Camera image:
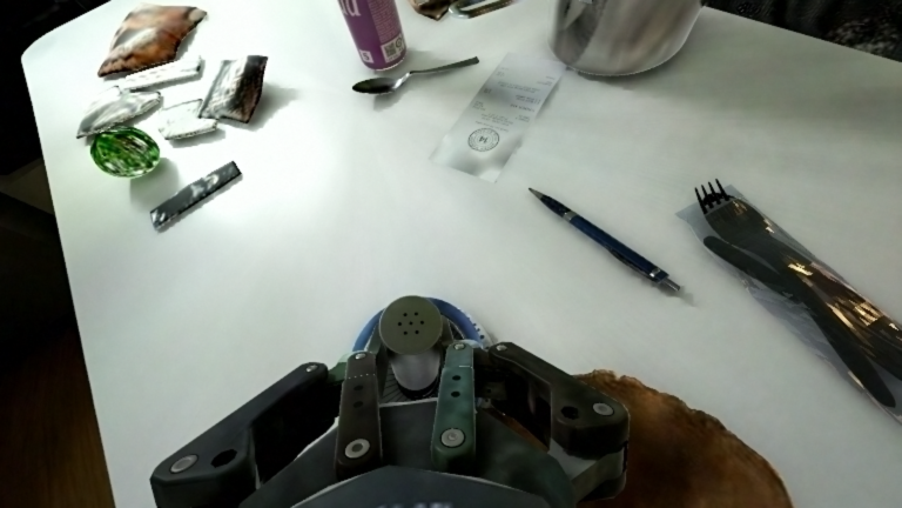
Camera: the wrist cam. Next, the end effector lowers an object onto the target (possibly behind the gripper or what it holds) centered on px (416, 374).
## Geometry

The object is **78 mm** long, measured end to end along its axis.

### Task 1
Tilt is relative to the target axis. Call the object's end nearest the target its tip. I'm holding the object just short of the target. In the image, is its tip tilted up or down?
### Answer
Down
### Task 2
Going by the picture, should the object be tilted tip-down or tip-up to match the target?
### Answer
tip-up
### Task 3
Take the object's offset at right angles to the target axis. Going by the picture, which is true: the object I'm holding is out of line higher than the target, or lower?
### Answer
higher
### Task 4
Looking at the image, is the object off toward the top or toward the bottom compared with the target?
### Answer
It's off toward the top of the image.
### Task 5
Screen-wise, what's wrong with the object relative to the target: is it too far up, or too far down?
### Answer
It's too far up on the screen.
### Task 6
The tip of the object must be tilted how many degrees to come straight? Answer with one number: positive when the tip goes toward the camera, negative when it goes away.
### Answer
+7.9°
